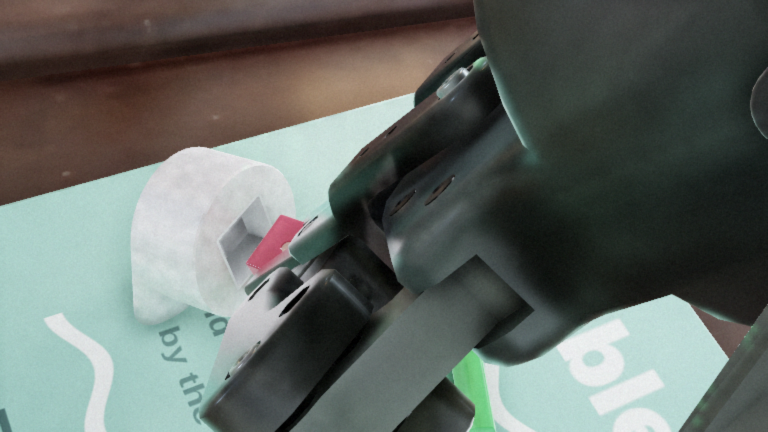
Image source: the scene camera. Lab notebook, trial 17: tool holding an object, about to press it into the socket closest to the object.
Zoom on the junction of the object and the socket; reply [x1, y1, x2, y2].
[170, 130, 360, 320]
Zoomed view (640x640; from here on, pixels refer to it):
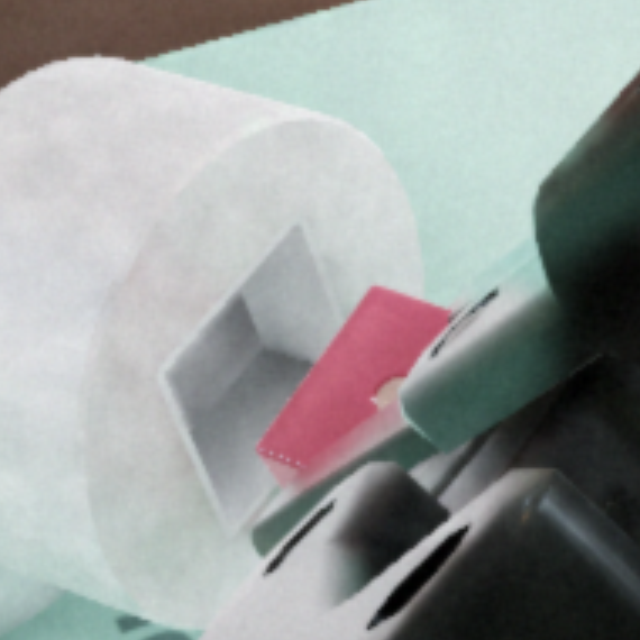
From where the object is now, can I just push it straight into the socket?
No. Tilt the object's rear end 2 deg up in the image and 3 deg away from the camera, pivoting on its leading end. Turn it 10 deg clockwise, as seen from its rear end. Shift the object 1.3 mm up in the image and 1.6 mm towards the camera. Then push it straight in.
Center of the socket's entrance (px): [264, 375]
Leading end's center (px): [352, 424]
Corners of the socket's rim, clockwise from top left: [298, 219], [358, 377], [231, 529], [163, 373]
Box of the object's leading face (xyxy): [249, 279, 448, 565]
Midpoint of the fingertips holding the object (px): [470, 513]
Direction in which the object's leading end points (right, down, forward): [-0.81, -0.26, 0.52]
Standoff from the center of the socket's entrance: 7.2 mm
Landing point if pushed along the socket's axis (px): [271, 397]
